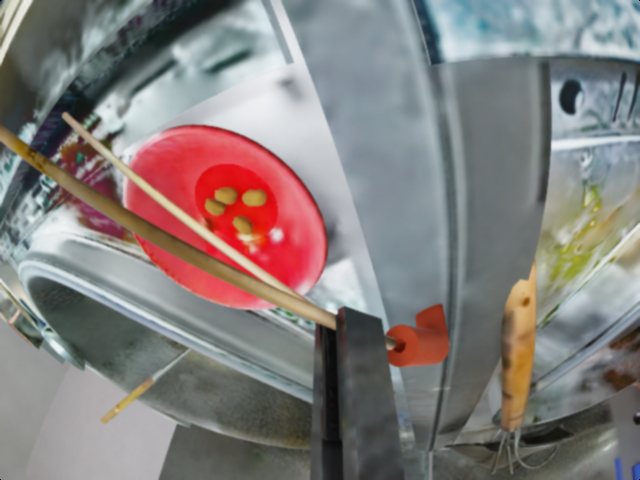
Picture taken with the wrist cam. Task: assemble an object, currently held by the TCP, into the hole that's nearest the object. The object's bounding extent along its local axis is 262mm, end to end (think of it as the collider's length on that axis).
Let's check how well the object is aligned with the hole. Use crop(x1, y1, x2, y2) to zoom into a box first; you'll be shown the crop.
crop(350, 290, 450, 390)
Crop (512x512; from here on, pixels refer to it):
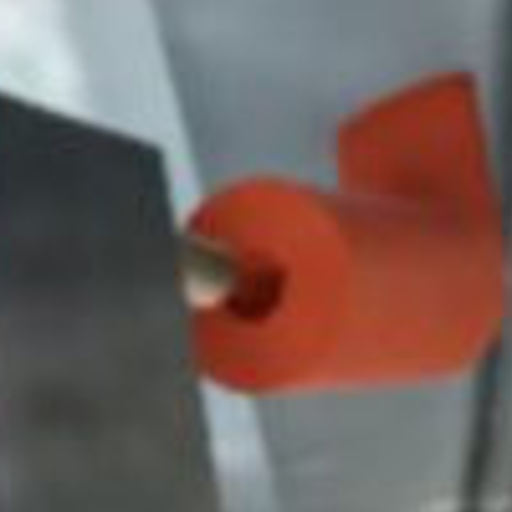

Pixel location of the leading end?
[216, 278]

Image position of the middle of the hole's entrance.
[252, 285]

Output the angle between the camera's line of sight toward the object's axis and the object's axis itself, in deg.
43°

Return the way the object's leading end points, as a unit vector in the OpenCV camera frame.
[0.79, 0.46, 0.40]

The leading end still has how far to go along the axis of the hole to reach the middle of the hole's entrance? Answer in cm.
0.2 cm

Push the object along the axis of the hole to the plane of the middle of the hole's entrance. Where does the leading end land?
[229, 279]

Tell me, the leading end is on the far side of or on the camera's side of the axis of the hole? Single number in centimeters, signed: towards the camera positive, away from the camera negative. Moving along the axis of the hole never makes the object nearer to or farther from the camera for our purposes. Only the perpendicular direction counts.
-0.3

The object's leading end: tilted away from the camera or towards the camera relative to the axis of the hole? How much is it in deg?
Unclear from this view: probably between 23° towards and 14° away. I'd look again from closer, or from another side.

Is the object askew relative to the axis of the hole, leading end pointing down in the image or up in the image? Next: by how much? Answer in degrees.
Unclear from this view: somewhere between 6° down and 44° down. I'd look again from closer, or from another side.

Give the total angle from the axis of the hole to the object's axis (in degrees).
14°
